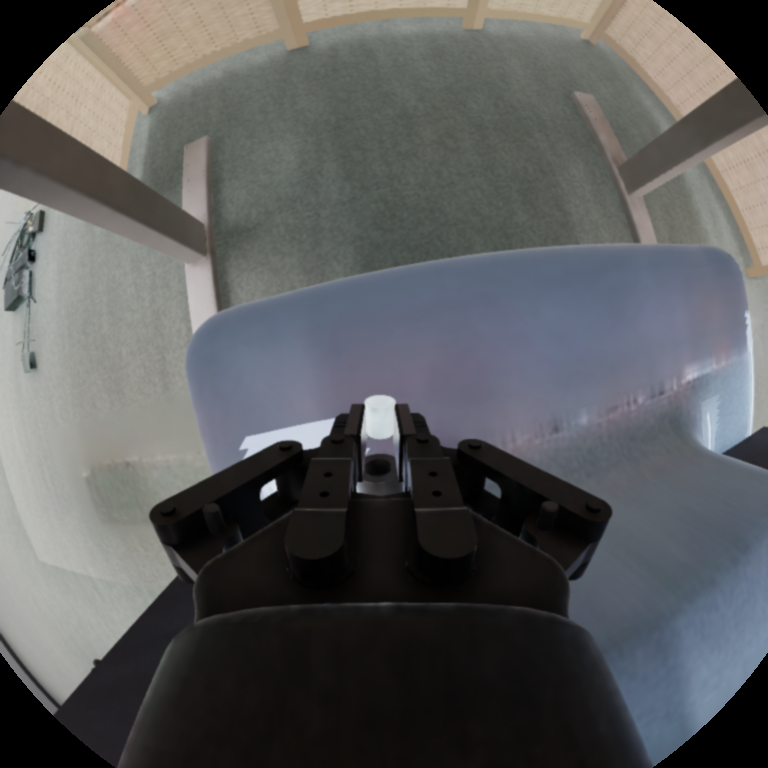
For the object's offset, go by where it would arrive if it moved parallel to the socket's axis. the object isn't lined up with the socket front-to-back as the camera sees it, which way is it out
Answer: forward, toward the camera
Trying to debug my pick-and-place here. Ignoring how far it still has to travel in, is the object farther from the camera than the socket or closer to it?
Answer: Closer
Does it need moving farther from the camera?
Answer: Yes.
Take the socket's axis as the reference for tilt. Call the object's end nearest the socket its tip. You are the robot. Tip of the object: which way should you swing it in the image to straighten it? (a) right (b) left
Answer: a
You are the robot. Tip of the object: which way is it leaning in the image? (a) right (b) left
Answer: b
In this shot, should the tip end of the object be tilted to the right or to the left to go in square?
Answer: It should be tilted to the right.
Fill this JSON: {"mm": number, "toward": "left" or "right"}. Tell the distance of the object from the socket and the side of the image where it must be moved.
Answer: {"mm": 2.7, "toward": "left"}
